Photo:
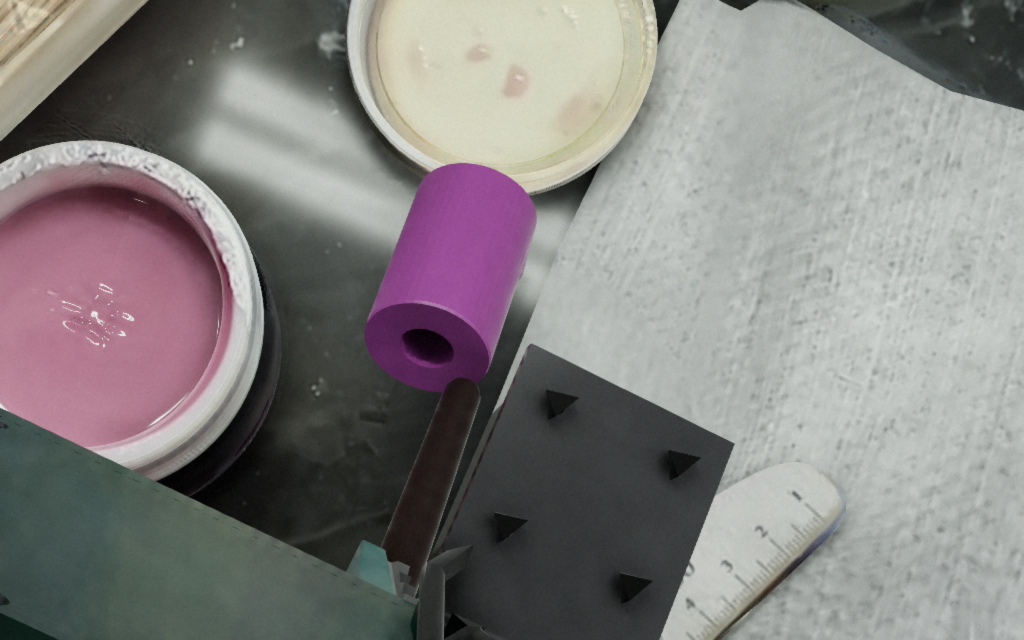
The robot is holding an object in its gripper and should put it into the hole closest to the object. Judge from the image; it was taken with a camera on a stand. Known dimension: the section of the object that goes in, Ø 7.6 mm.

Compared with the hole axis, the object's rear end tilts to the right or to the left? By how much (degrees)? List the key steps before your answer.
Leading end at (465, 385)
30 mm back along its center line: (417, 515)
If it were straight, that would be at (421, 516)
The difference has a component of 3.7 px to the left
At about 5.99 px/mm, that's 3.7 / 5.99 = 0.6 mm
Its rear end leans asin(0.6 / 30) = 1° that way, so its leading end points to the right
Answer: 1 deg left
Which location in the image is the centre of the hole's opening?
(426, 348)
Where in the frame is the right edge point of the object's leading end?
(482, 391)
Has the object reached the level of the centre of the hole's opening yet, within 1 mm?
No
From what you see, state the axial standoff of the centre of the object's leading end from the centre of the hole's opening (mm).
5.7
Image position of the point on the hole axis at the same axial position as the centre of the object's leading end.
(418, 371)
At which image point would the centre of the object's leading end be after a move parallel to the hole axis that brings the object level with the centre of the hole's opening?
(473, 362)
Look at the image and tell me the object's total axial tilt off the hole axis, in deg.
1
